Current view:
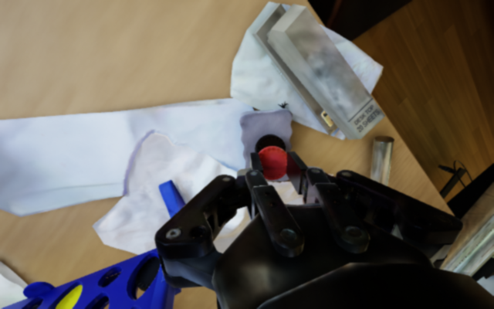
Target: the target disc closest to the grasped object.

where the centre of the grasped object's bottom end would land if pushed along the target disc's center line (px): (266, 154)
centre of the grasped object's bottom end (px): (272, 162)
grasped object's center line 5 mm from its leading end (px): (273, 163)
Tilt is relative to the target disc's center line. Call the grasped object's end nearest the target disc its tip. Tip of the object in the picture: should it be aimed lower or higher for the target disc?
higher
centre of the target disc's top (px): (271, 150)
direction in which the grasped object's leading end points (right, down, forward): [-0.06, -0.24, 0.97]
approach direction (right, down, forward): [-0.21, -0.37, 0.90]
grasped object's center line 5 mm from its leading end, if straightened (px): (274, 164)
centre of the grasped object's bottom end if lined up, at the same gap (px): (278, 157)
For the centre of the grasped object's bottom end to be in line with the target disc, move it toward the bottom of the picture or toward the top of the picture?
up
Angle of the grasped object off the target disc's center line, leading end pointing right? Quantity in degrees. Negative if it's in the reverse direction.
8.4
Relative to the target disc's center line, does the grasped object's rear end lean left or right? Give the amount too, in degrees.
left, 8.4°
